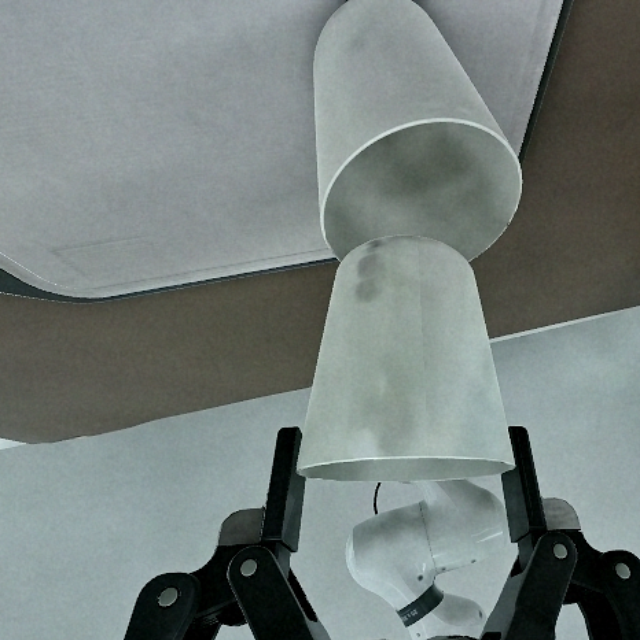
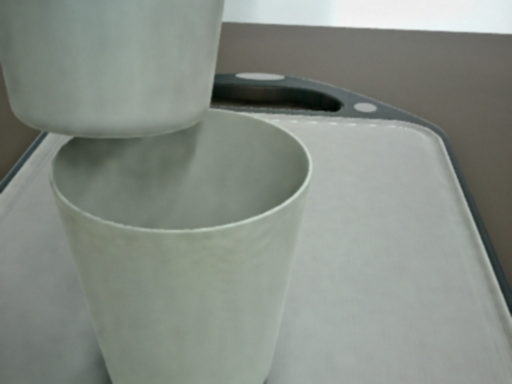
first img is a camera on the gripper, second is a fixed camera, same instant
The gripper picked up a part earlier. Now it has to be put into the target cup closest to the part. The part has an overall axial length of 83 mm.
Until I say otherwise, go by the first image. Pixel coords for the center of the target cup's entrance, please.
[423, 219]

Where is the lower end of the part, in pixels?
[406, 276]

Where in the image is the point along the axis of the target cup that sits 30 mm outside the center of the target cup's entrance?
[444, 286]

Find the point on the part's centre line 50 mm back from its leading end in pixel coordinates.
[407, 387]

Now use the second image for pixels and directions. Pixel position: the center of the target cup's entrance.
[183, 160]

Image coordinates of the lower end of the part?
[113, 119]

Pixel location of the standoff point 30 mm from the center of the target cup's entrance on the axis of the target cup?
[178, 62]

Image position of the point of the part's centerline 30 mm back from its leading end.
[110, 16]

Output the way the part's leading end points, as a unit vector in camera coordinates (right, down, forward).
[-0.04, 0.95, 0.31]

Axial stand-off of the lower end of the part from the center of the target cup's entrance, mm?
8 mm

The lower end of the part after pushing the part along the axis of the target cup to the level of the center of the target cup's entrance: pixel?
[116, 143]

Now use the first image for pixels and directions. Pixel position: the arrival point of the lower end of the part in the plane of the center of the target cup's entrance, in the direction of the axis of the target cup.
[401, 260]

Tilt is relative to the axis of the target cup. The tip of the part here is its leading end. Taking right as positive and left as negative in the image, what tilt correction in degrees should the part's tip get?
-12°

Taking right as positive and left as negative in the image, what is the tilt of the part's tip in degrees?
12°

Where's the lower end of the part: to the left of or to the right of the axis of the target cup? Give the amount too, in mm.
Left, 13 mm

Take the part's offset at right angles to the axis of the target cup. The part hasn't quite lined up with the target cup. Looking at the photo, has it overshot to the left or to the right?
It has overshot to the left.

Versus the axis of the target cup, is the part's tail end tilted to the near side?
Yes

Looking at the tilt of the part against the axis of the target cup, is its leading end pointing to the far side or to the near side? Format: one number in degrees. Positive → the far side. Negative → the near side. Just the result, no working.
3

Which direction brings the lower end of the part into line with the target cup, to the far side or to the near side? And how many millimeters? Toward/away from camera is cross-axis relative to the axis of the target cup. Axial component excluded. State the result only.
Near side, 20 mm

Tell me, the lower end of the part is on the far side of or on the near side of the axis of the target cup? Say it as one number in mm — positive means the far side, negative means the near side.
20

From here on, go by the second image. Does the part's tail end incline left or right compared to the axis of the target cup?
Right

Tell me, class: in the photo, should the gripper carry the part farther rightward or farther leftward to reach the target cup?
It should carry it farther rightward.
